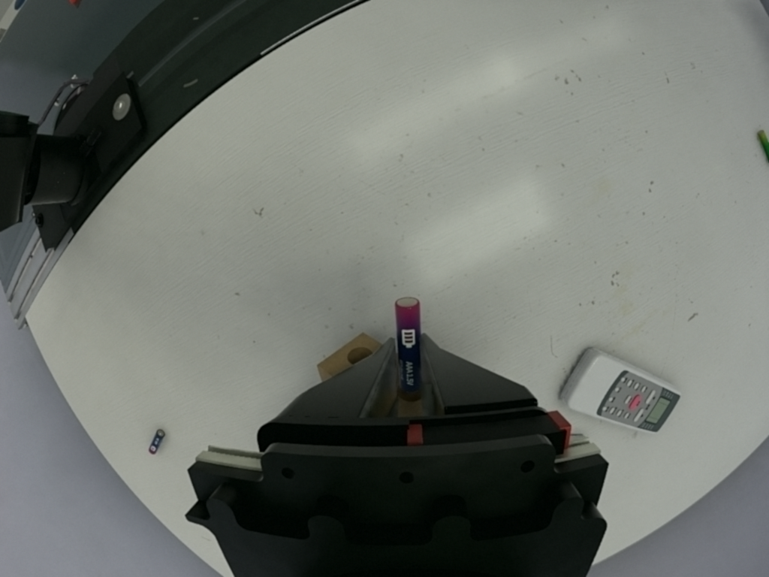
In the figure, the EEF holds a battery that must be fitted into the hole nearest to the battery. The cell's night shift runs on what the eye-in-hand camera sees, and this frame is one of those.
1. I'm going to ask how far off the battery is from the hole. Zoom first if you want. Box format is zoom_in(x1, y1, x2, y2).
zoom_in(350, 310, 460, 420)
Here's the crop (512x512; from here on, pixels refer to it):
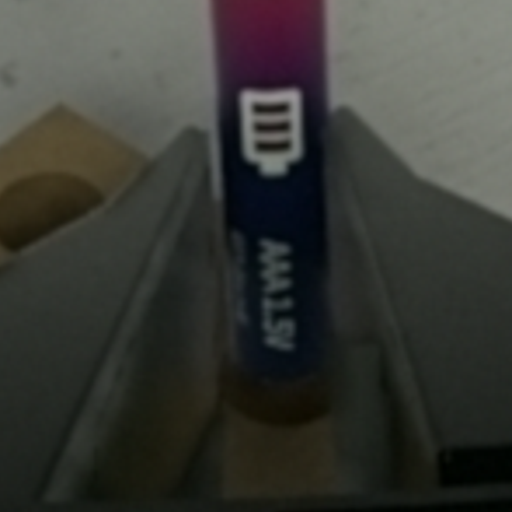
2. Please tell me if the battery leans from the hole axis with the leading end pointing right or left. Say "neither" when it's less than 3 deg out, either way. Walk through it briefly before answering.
Leading end at (284, 361)
30 mm back along its center line: (272, 106)
If it were straight, that would be at (278, 143)
The difference has a component of 4.3 px left
At about 11.42 px/mm, that's 4.3 / 11.42 = 0.4 mm
Its rear end leans asin(0.4 / 30) = 1° that way, so its leading end points right
So: neither
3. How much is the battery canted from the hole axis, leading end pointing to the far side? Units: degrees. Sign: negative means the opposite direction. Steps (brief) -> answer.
If it were straight, the battery would be seen about 38° from end-on
It's seen about 49° from end-on
Its rear end leans 49 - 38 = 11° to the far side, so its leading end points to the near side
So: -11
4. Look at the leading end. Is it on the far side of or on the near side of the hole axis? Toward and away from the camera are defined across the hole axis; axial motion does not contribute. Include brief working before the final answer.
Leading end at (284, 361), hole at (285, 373)
Gap along the axis ≈ 4.1 mm
Pushed straight in, it lands at (285, 386)
Its miss has a component of 13.3 px to the near side
Scale that way ≈ 7.71 px/mm
Offset = 13.3 / 7.71 = 1.7 mm
So: Near side
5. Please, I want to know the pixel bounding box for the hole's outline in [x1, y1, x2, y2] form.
[218, 322, 352, 427]
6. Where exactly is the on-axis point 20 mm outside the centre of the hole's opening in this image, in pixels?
(281, 240)
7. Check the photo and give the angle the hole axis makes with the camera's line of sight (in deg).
38
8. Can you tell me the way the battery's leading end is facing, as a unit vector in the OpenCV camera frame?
[0.08, 0.91, 0.41]
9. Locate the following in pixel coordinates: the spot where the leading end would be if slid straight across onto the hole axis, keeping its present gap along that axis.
(284, 347)
